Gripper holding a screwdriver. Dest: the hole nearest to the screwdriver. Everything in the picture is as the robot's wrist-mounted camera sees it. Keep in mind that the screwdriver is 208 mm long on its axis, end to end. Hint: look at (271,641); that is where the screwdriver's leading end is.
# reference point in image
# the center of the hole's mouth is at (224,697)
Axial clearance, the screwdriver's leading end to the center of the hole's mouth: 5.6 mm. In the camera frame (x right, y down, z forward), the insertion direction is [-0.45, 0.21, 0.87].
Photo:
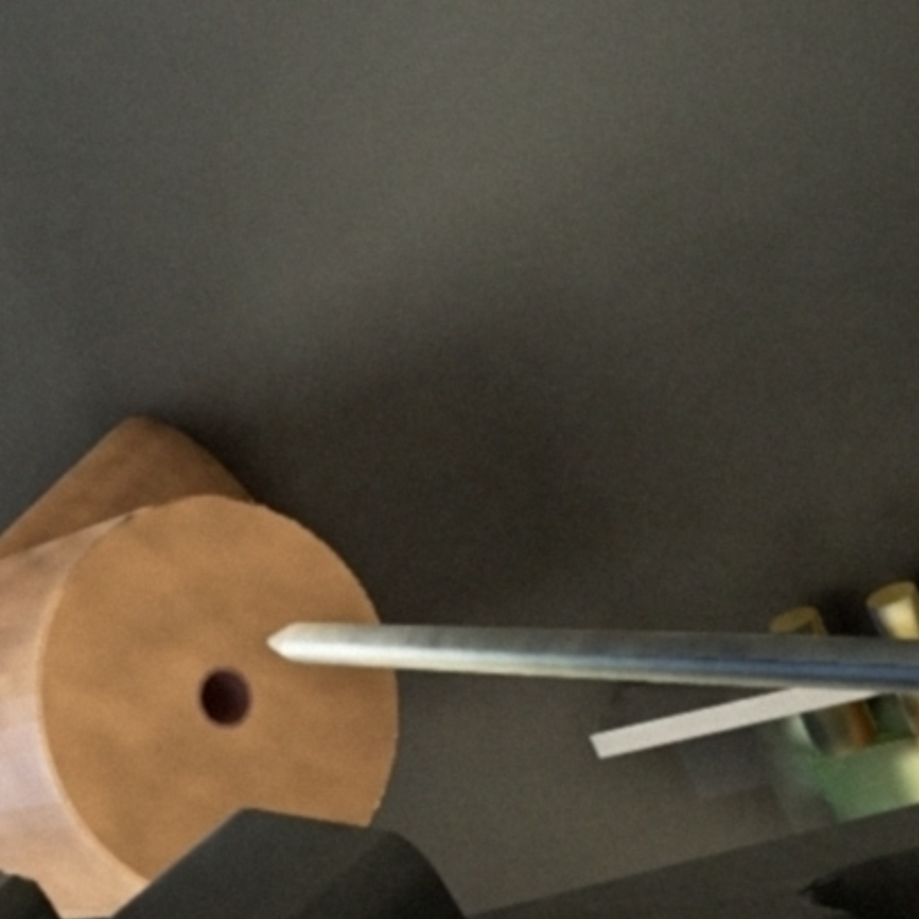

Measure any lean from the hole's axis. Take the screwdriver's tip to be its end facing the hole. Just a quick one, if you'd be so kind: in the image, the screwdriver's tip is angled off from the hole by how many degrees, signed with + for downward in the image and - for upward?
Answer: -8°

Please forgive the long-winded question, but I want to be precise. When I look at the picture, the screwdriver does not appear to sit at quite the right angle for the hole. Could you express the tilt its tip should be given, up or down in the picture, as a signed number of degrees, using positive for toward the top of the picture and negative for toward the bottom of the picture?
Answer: -8°

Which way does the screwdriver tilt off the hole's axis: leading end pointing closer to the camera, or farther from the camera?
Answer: Farther

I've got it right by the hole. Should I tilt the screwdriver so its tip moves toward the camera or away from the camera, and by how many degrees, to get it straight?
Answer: Tip toward the camera, 3°

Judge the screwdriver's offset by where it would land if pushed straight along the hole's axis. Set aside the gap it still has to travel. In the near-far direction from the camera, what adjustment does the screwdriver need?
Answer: Move it nearer the camera.

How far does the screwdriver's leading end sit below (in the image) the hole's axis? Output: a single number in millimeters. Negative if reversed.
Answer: -4.6
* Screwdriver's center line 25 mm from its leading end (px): (393,647)
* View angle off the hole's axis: 29 degrees
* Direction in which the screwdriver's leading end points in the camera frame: [-0.43, 0.07, 0.90]
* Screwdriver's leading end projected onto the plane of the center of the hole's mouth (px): (245,648)
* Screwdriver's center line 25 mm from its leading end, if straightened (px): (397,610)
